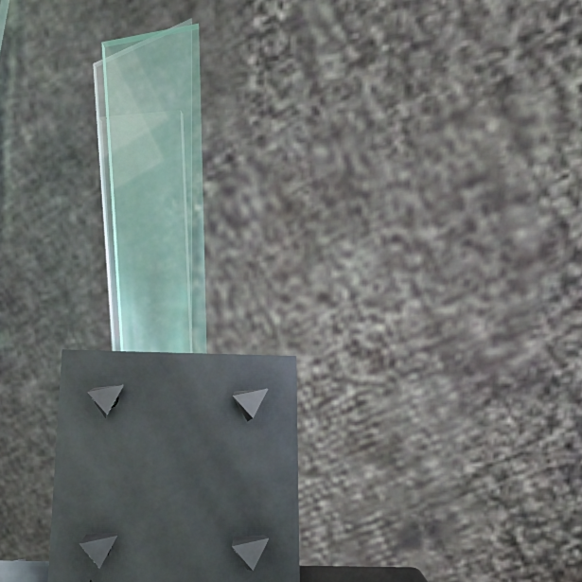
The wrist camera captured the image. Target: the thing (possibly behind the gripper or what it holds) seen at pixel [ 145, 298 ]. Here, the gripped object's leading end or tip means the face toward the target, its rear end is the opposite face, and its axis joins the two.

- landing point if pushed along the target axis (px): (171, 280)

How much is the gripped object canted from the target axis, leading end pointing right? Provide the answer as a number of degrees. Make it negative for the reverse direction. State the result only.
0

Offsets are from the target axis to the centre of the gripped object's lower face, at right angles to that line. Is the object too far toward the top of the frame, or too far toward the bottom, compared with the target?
Too far toward the top

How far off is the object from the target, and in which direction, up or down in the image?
5 mm up

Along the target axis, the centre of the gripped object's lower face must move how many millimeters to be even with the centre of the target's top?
Can't tell exactly from nearly end-on: about 0 to 17 mm. A side view would help.
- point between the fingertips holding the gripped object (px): (169, 474)

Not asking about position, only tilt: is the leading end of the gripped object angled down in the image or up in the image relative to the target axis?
down

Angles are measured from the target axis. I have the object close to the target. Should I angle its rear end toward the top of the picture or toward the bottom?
Bottom

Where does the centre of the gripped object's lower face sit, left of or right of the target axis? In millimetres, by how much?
right, 8 mm

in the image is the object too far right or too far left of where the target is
too far right
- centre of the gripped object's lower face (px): (164, 281)
